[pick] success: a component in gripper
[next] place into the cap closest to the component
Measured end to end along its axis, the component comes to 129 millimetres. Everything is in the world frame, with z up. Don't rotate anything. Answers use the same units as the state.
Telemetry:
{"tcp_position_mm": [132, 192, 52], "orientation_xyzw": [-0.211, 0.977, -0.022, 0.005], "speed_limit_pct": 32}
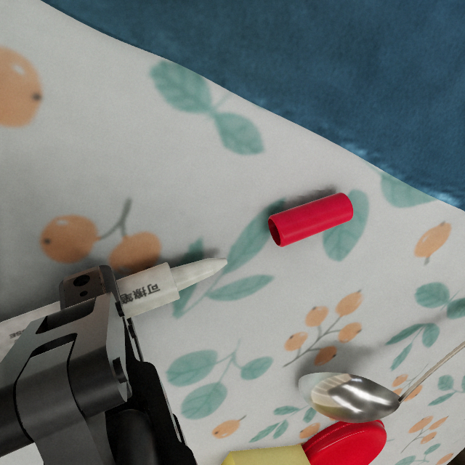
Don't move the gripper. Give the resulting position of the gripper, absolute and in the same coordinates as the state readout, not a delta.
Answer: [132, 192, 52]
